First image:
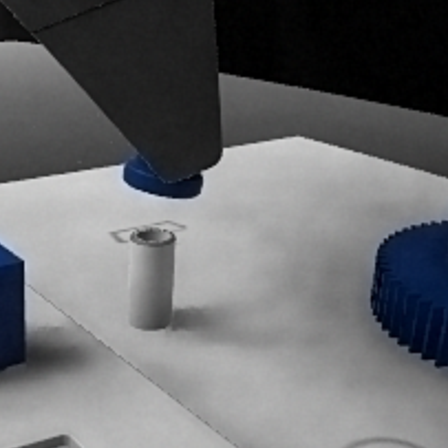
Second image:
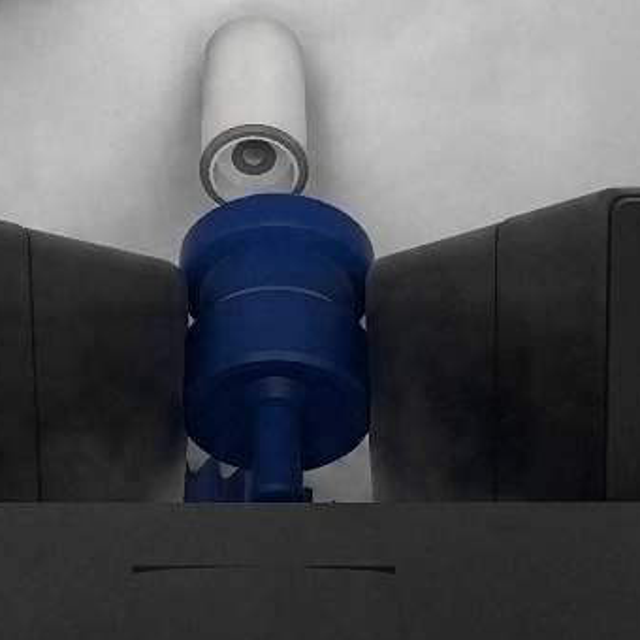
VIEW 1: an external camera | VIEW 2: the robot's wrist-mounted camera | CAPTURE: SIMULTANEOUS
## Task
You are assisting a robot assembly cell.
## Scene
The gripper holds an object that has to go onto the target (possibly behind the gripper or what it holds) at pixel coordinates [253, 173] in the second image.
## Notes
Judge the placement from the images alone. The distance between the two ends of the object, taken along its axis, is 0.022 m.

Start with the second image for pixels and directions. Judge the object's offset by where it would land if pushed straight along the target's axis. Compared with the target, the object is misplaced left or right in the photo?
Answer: Right
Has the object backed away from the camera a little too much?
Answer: Yes
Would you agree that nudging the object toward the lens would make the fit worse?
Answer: No
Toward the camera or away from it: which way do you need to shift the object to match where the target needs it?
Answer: Toward
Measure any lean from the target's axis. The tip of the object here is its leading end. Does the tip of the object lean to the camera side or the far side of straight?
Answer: It leans to the camera side, by 10°.
